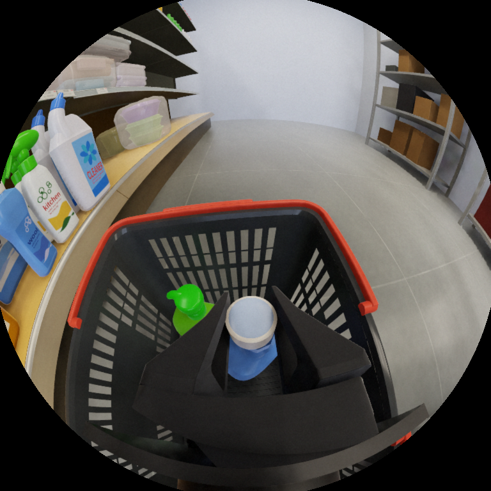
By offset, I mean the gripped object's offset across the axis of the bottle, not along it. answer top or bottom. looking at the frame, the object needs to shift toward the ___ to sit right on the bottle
bottom
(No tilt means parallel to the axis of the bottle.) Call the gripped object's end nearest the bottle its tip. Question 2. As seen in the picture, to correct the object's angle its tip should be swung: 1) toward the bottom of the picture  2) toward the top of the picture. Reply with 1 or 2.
2
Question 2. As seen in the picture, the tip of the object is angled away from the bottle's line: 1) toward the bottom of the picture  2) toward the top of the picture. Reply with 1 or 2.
1
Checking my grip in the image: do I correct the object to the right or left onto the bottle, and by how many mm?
Right, 3.6 mm
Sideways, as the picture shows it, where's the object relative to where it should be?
Too far left
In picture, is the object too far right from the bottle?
No
